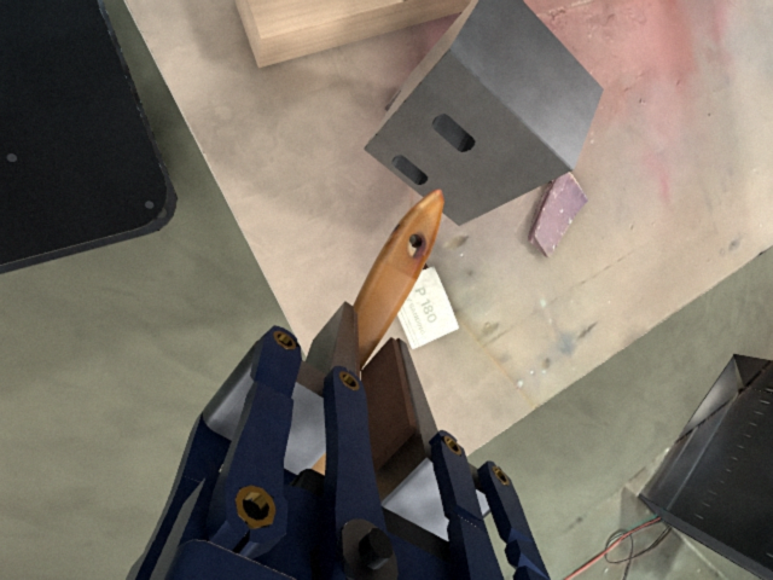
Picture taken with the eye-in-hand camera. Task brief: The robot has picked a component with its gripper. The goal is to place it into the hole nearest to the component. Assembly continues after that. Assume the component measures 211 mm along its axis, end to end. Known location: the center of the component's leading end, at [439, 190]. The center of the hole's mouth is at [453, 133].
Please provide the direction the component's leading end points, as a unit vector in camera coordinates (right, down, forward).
[0.45, -0.83, 0.35]

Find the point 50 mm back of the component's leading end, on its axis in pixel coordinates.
[392, 276]

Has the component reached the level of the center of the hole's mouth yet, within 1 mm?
no

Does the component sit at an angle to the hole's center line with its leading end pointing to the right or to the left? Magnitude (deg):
right, 1°

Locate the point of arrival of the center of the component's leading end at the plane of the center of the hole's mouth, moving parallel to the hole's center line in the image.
[464, 143]

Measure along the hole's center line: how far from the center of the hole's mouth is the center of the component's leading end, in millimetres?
32.4 mm

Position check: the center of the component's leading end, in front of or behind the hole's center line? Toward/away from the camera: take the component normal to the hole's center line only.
behind

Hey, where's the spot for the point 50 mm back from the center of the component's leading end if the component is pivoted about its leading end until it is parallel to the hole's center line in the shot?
[394, 275]
